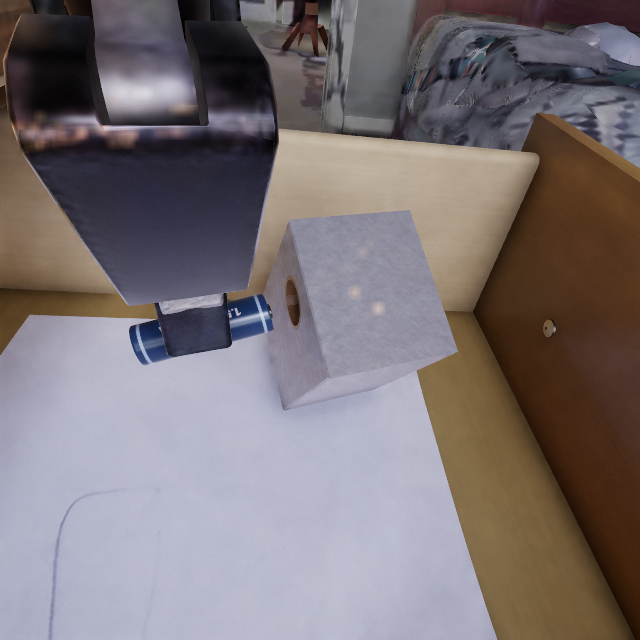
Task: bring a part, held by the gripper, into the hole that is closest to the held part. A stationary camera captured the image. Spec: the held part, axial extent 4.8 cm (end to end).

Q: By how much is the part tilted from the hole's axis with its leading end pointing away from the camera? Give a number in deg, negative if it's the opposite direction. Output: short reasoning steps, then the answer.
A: If it were straight, the part would be seen about 78° from end-on
It's seen about 86° from end-on
Its rear end leans 86 - 78 = 8° away from the camera, so its leading end points toward the camera
Answer: -8

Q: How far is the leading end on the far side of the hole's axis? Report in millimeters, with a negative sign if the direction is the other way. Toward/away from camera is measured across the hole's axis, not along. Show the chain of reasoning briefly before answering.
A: Leading end at (271, 311), hole at (292, 303)
Gap along the axis ≈ 8.3 mm
Pushed straight in, it lands at (292, 308)
Its miss has a component of 0.4 px away from the camera
Scale that way ≈ 0.7 px/mm
Offset = 0.4 / 0.7 = 0.6 mm
Answer: 0.6

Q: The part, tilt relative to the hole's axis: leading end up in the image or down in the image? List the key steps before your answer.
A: Leading end at (271, 311)
30 mm back along its center line: (189, 334)
If it were straight, that would be at (186, 324)
The difference has a component of 10.1 px down in the image
At about 2.86 px/mm, that's 10.1 / 2.86 = 3.5 mm
Its rear end leans asin(3.5 / 30) = 7° that way, so its leading end points up in the image
Answer: Up
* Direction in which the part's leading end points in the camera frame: [0.95, -0.27, 0.17]
